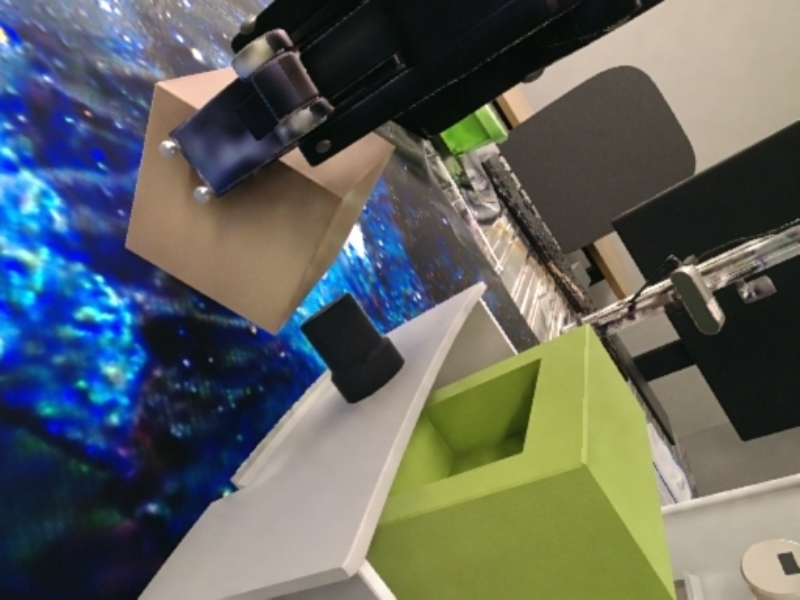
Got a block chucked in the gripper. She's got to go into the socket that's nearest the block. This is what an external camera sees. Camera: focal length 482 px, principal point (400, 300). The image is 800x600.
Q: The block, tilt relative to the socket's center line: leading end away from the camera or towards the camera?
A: towards
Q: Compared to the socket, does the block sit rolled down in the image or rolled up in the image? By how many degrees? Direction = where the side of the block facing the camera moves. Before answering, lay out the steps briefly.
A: Across its leading end, its midline runs from (308, 294) to (373, 168)
Matched to the socket, that would run from (307, 296) to (375, 167)
So it's rolled about 3° down in the image
Answer: 3° down
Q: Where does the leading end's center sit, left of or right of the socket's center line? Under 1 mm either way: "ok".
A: right
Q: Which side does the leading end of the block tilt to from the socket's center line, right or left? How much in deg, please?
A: 25° right
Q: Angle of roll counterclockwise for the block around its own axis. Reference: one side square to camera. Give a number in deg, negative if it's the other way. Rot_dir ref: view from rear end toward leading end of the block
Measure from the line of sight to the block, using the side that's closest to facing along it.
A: -32
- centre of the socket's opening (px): (460, 426)
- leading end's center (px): (338, 237)
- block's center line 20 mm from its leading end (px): (290, 208)
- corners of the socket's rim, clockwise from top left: (420, 409), (541, 357), (522, 452), (366, 504)
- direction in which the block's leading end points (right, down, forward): [0.85, 0.52, 0.06]
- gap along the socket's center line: 83.0 mm
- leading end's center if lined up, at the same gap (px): (333, 240)
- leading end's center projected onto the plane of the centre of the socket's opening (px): (462, 421)
